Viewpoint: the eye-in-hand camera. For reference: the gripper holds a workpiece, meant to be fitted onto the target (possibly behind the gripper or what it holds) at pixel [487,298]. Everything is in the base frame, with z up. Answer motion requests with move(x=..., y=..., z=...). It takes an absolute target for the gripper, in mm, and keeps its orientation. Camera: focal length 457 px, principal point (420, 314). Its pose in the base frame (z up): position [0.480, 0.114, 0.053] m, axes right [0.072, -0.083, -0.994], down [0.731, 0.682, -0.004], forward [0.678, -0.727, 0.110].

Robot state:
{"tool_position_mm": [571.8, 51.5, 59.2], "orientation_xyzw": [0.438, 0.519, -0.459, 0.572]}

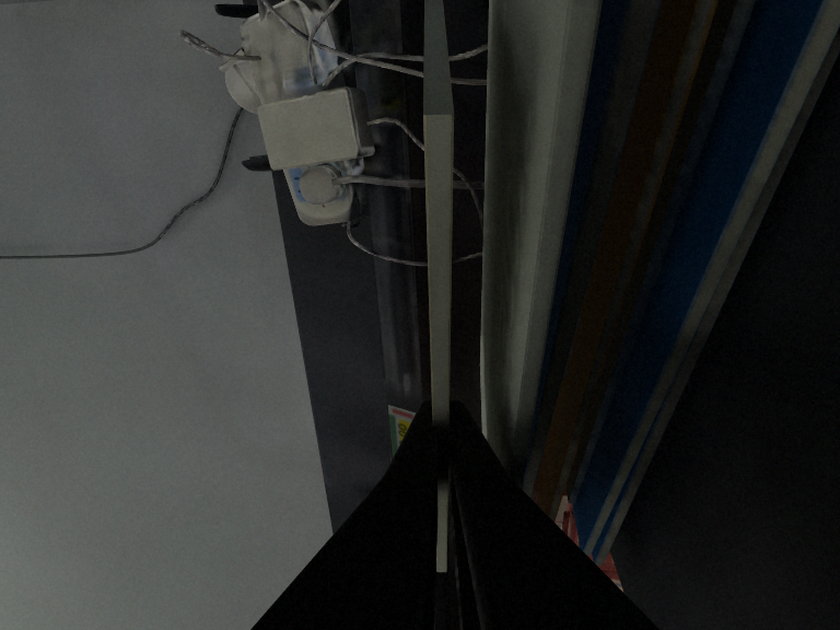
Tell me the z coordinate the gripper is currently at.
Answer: 59.2 mm
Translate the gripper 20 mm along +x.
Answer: move(x=591.8, y=51.5, z=59.2)
